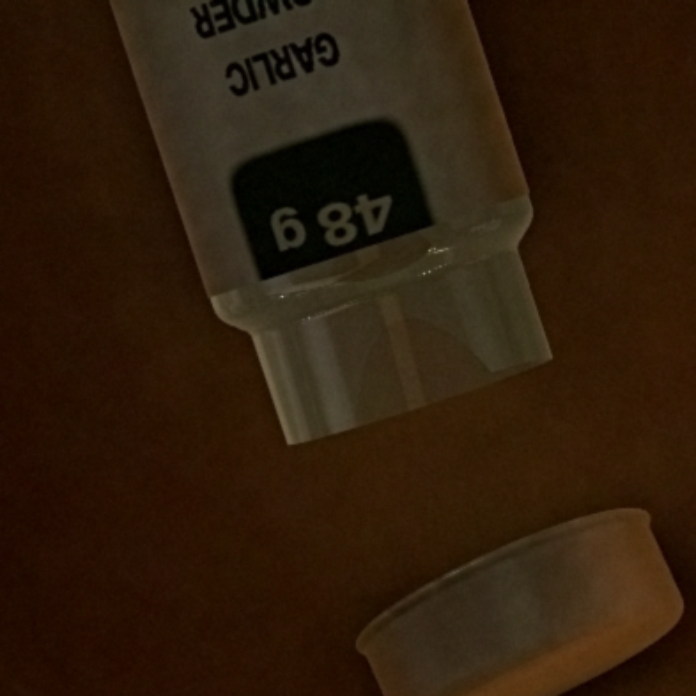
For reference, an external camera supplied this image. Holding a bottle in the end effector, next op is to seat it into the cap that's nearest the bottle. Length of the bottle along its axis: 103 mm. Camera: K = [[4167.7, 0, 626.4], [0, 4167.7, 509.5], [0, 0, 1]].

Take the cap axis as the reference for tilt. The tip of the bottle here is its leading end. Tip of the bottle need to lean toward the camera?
Yes
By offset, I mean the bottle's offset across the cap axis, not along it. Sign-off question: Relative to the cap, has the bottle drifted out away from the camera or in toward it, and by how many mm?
Out away from the camera, 5.8 mm
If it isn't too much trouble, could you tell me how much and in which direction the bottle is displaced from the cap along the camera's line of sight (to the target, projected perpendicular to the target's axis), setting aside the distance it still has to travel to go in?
5.8 mm away from the camera
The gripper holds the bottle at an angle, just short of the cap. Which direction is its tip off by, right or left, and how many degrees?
Left, 6 degrees
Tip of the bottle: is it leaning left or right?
Left.
